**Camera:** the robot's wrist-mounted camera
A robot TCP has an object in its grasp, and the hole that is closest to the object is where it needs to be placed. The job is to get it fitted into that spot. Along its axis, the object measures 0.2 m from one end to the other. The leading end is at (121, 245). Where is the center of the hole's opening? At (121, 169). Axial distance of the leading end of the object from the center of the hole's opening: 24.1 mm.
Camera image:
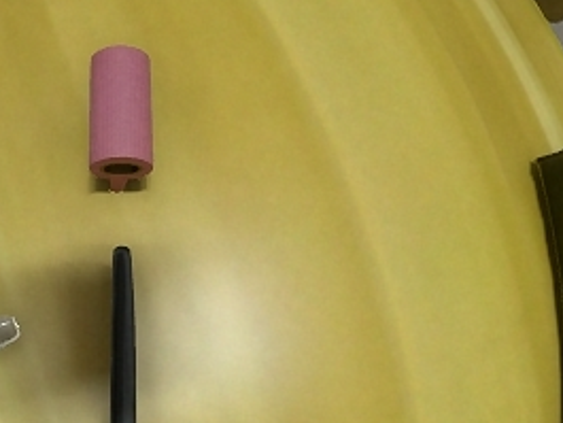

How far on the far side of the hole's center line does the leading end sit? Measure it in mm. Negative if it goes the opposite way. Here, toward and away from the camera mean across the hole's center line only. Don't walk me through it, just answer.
-8.0
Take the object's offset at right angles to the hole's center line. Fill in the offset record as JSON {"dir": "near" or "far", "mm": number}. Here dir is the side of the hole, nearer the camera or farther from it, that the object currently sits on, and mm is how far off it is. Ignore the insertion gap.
{"dir": "near", "mm": 8.0}
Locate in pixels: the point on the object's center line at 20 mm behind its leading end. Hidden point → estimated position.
(121, 324)
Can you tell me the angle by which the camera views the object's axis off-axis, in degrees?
77°
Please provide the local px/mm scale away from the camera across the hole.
1.3
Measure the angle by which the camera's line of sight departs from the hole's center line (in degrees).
68°
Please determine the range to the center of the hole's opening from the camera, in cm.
13.4 cm
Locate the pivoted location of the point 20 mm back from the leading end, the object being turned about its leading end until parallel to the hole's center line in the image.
(122, 324)
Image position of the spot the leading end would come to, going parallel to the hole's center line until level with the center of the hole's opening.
(121, 158)
